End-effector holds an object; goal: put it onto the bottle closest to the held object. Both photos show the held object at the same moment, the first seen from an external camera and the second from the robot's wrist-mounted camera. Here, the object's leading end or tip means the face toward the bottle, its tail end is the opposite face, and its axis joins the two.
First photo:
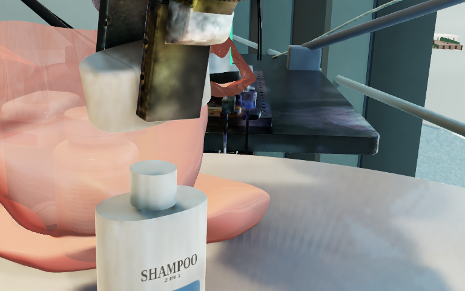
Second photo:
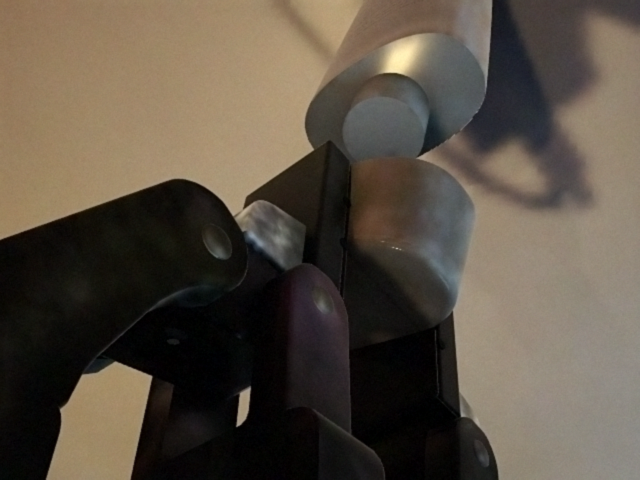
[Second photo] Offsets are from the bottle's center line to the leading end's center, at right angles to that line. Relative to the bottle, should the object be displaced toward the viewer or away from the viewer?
Toward the viewer
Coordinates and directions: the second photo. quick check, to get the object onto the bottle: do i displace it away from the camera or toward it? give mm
toward the camera, 6.5 mm
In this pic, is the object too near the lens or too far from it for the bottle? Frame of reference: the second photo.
Too far
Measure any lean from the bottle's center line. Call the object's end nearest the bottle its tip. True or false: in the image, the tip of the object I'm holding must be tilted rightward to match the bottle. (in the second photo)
False
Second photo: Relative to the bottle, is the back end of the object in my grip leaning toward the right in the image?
No
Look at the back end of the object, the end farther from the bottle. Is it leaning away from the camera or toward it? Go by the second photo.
Away
